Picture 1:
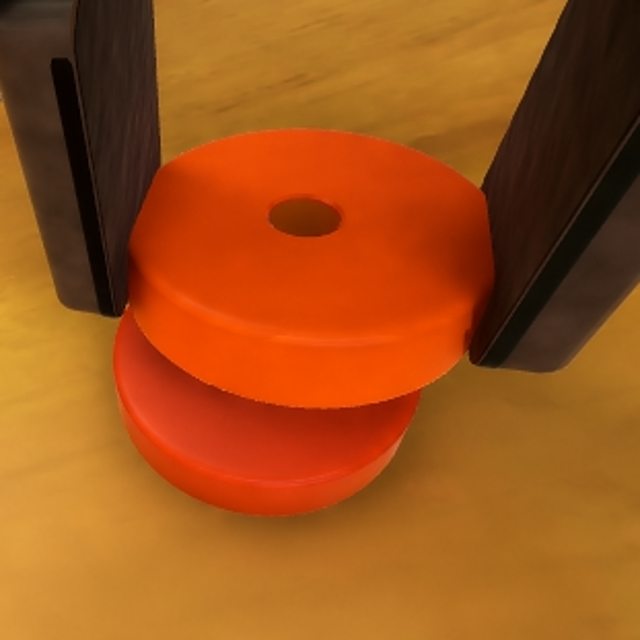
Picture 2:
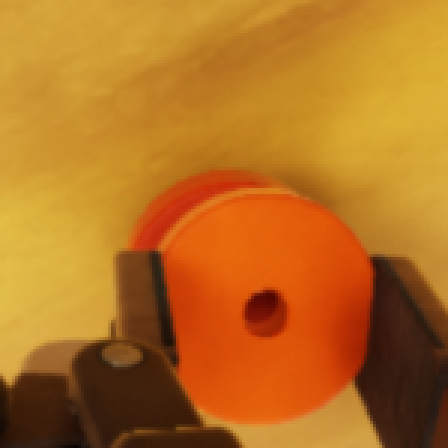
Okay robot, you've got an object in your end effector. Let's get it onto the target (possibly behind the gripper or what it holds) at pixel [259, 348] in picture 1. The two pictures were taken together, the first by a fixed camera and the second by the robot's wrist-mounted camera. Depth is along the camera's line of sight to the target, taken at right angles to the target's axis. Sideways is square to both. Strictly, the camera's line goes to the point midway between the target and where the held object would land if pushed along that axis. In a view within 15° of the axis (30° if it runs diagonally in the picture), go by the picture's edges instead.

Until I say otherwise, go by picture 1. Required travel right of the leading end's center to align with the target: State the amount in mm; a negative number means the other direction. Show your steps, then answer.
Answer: Leading end at (291, 286), target at (259, 348)
Gap along the axis ≈ 10.4 mm
Pushed straight on, it lands at (282, 339)
Its miss has a component of 20.7 px right
Scale that way ≈ 8.58 px/mm
Offset = 20.7 / 8.58 = 2.4 mm
Answer: -2.4
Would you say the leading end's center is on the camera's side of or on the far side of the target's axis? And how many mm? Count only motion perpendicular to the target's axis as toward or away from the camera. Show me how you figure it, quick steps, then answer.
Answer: Picture 1: leading end at (291, 286), target at (259, 348)
Picture 2: leading end at (255, 300), target at (232, 287)
Let g be the gap along the axis, d the offset away from picture 1's camera, and s the offset to the right in picture 1
s ≈ 2.4 mm
In picture 1 it looks 7.3 mm out along the axis: 0.57 g + 0.82 d - 0.02 s = 7.3
In picture 2 it looks 3.3 mm out along the axis: 0.38 g - 0.85 d + 0.35 s = 3.3
Solving: g = 10.4 mm, d = 1.7 mm
Answer: far side, 1.7 mm
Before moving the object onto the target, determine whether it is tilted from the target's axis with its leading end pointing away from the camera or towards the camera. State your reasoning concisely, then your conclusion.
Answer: Leading end at (291, 286)
10 mm back along its center line: (305, 212)
If it were straight, that would be at (302, 224)
The difference has a component of 13.4 px away from the camera
At about 7.21 px/mm, that's 13.4 / 7.21 = 1.9 mm
Its rear end leans asin(1.9 / 10) = 11° that way, so its leading end points towards the camera
Answer: towards
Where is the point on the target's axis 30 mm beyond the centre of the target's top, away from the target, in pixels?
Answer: (285, 161)
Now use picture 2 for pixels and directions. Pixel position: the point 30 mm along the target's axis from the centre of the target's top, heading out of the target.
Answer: (257, 361)
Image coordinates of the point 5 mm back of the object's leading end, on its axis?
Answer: (261, 306)
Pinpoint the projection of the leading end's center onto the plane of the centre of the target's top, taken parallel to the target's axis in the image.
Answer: (246, 277)
